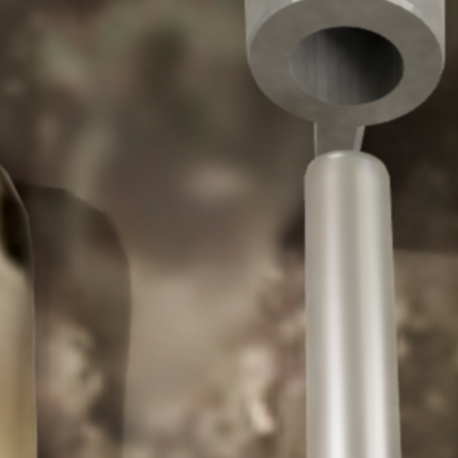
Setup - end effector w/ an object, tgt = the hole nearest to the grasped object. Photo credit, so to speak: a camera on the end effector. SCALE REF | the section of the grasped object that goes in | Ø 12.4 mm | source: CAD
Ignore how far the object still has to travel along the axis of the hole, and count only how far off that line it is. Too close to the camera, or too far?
Too far.
